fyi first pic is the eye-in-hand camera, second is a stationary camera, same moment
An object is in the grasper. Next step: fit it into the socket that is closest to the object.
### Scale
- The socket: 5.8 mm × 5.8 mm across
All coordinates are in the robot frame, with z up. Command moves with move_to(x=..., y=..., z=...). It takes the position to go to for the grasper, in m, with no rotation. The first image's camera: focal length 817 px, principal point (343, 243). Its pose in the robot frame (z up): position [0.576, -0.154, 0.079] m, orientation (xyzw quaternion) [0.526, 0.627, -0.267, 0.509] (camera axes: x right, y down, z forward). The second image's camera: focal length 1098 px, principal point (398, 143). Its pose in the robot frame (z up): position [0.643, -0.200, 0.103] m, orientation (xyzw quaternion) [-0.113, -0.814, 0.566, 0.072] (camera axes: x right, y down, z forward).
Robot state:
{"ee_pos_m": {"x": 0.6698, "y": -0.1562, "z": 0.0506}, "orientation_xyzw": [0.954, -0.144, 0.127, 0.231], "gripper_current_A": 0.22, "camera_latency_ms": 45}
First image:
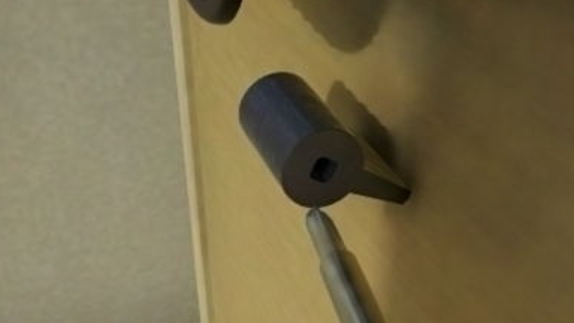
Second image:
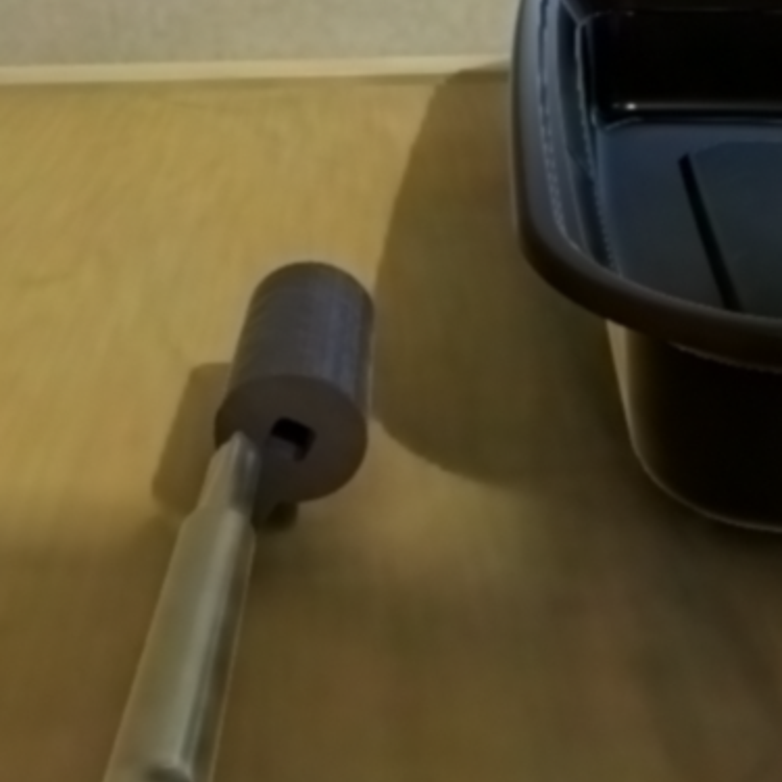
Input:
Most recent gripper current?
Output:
0.22 A
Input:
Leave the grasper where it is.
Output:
move_to(x=0.6698, y=-0.1562, z=0.0506)
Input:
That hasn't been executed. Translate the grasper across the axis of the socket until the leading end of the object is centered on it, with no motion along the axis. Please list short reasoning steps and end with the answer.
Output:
Now at {"x": 0.6698, "y": -0.1562, "z": 0.0506}
Move by {"x": -0.0048, "y": 0.0014, "z": -0.0051}
x: 0.6698 - 0.0048 = 0.6650
y: -0.1562 + 0.0014 = -0.1548
z: 0.0506 - 0.0051 = 0.0455
Answer: move_to(x=0.6650, y=-0.1548, z=0.0455)
